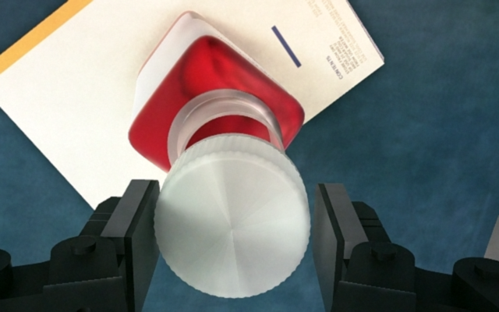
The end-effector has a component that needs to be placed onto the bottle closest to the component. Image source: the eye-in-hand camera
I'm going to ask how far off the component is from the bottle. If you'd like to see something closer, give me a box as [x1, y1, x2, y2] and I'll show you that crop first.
[90, 30, 360, 300]
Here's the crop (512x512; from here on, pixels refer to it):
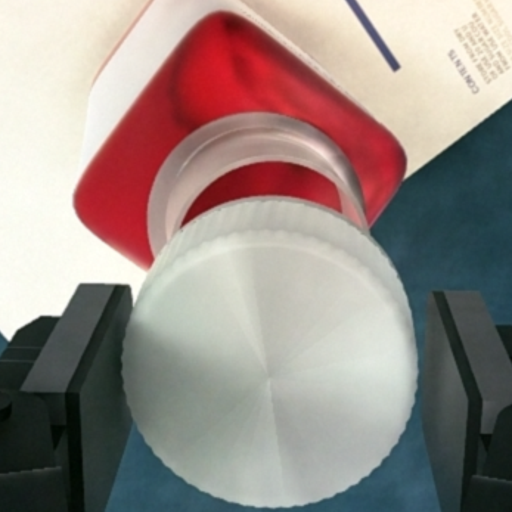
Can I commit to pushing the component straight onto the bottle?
Not yet. Swing the component's tail end 8.3° to the right and 5.0° away from the viewer, pivoting on its leading end. Move the component 4 mm to the right and 3 mm toward the viewer. Then slide it straight on.
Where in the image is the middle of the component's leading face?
(274, 328)
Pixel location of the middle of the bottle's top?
(271, 255)
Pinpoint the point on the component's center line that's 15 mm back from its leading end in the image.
(271, 367)
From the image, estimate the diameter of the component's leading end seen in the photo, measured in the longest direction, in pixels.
273 px
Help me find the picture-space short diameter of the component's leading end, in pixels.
256 px
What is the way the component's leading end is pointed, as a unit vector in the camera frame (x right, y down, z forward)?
[0.01, -0.28, 0.96]
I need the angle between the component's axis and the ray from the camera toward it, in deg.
20.7°
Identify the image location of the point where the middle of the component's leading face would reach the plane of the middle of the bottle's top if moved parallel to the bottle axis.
(256, 277)
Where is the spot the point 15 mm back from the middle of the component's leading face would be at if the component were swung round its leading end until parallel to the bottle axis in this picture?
(289, 370)
